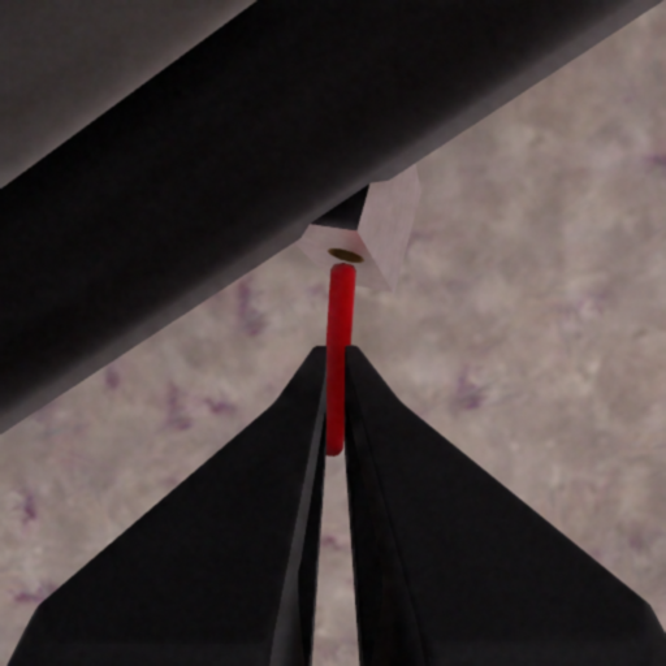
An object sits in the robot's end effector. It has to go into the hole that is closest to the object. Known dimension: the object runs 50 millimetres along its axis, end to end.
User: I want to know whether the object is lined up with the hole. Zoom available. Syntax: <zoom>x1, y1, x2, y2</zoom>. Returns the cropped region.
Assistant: <zoom>220, 190, 430, 400</zoom>
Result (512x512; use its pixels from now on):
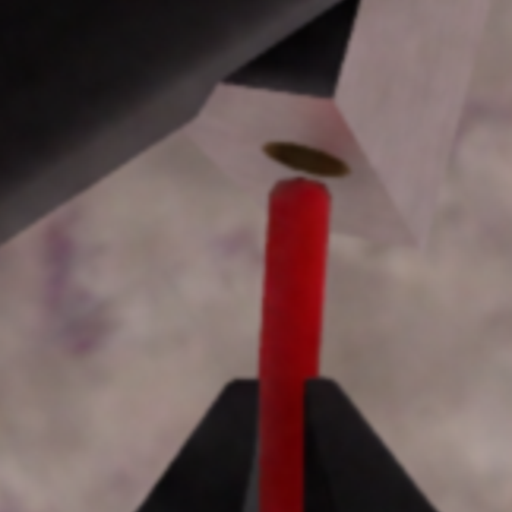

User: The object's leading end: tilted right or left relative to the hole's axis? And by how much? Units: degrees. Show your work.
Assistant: Leading end at (301, 177)
30 mm back along its center line: (282, 466)
If it were straight, that would be at (219, 467)
The difference has a component of 62.0 px right
At about 9.88 px/mm, that's 62.0 / 9.88 = 6.3 mm
Its back end leans asin(6.3 / 30) = 12° that way, so its leading end points left
So: left, 12 degrees

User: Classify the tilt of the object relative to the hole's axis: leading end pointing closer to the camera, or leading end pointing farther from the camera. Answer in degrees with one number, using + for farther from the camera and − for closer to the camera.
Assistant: -15
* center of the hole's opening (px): (306, 160)
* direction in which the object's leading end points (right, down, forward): [0.06, -0.99, -0.15]
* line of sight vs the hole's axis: 73 degrees
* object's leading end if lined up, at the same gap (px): (299, 184)
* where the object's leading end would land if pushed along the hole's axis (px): (308, 152)
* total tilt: 19 degrees
